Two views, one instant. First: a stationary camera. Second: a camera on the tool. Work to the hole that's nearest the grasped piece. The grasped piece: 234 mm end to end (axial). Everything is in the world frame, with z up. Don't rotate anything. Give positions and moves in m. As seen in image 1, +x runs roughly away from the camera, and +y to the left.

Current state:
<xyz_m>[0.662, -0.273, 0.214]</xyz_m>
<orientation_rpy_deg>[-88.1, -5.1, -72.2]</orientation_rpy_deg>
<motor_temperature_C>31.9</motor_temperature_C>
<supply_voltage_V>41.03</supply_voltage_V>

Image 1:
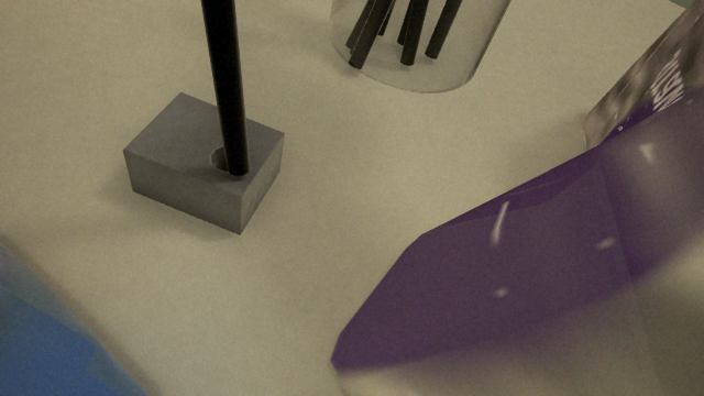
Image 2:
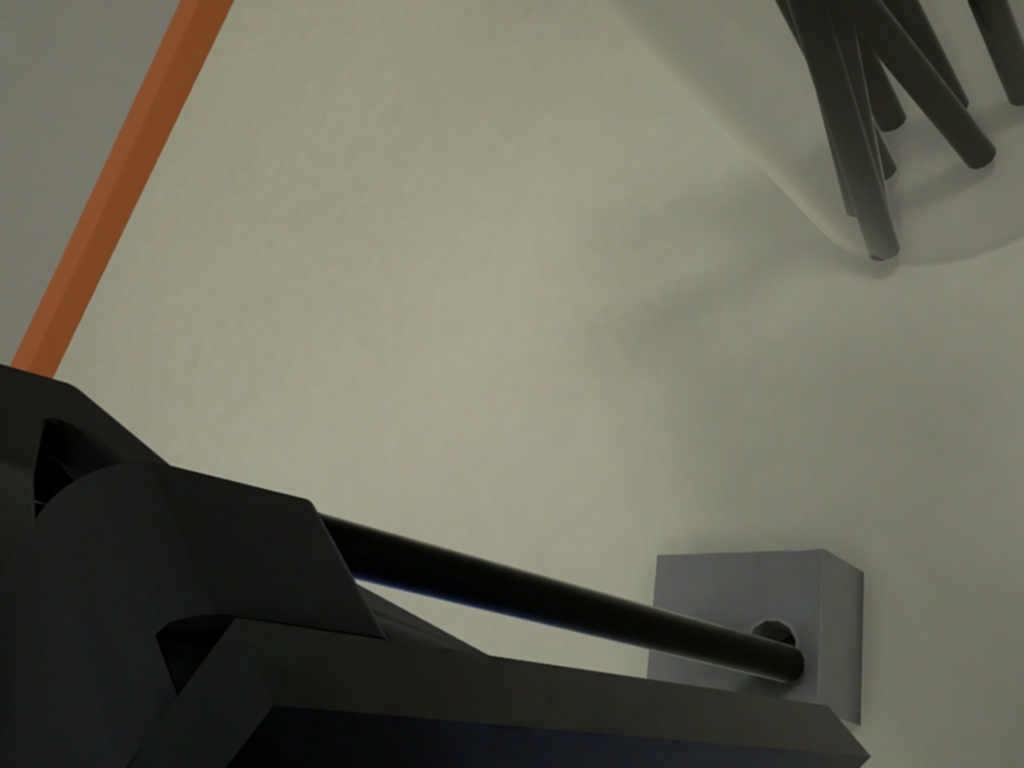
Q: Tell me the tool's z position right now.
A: 0.214
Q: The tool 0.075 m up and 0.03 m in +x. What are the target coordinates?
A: [0.692, -0.273, 0.289]
